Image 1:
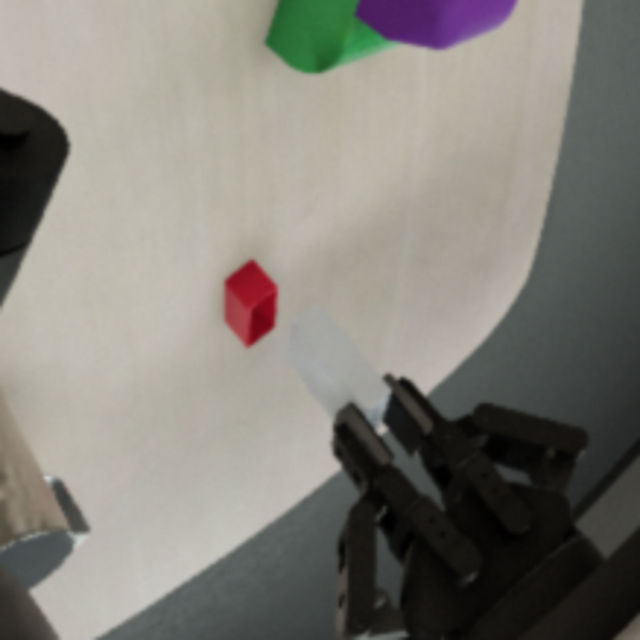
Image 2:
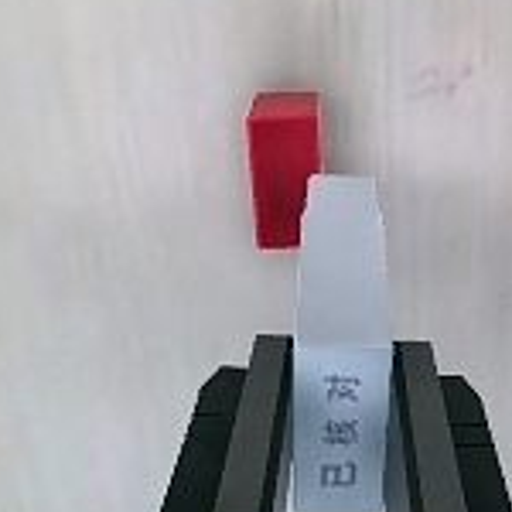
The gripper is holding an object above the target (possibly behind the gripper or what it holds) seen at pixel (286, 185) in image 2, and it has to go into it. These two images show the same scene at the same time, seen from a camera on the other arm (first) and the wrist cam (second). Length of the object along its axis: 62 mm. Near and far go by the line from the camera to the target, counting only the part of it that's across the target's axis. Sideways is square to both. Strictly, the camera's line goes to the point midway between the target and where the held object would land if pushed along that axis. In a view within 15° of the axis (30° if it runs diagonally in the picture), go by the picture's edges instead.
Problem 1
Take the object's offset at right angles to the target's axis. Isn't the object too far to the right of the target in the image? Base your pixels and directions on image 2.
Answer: Yes
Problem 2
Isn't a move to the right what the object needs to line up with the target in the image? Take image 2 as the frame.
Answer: No
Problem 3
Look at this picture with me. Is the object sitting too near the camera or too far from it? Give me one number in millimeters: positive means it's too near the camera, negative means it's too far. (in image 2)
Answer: -7.3 mm
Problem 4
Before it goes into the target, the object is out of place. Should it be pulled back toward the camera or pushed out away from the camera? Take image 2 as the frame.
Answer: Pulled back
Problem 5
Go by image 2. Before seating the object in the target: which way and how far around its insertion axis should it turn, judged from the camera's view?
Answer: counterclockwise 3°
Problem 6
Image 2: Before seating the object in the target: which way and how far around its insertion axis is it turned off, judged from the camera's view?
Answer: clockwise 3°
